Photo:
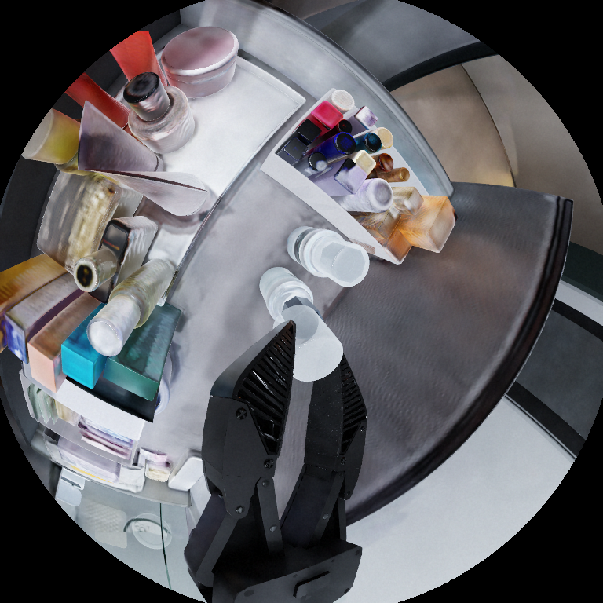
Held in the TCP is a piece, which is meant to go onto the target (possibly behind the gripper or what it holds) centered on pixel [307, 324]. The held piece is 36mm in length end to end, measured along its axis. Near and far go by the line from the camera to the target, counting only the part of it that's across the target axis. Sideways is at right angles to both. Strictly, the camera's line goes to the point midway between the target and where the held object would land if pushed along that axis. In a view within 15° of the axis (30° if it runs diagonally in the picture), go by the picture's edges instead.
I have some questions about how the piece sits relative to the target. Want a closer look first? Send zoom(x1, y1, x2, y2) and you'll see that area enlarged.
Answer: zoom(230, 270, 340, 380)
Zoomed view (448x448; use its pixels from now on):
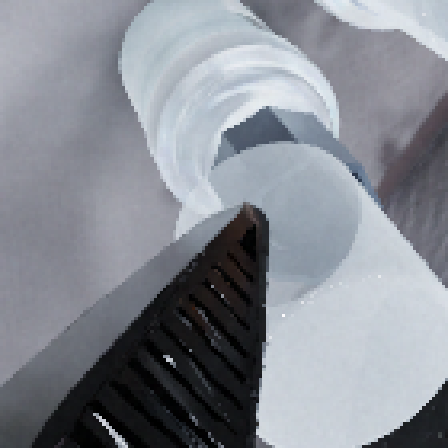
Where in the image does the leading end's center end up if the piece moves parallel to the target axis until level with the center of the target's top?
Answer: (253, 203)
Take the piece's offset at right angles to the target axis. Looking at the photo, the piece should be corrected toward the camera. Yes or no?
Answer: No
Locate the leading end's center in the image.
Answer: (270, 230)
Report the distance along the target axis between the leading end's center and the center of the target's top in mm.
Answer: 9.5 mm
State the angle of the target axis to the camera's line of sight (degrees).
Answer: 36
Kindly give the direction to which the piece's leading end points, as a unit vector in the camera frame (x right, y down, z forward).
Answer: [-0.33, -0.43, 0.84]
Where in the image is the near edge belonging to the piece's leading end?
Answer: (221, 162)
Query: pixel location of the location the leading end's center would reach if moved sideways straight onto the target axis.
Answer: (334, 250)
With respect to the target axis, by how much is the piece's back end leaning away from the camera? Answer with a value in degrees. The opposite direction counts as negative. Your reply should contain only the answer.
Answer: 2
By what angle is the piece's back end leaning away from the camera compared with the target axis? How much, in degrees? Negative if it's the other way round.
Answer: 2
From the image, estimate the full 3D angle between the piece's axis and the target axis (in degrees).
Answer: 3
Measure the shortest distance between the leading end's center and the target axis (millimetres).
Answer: 12.7
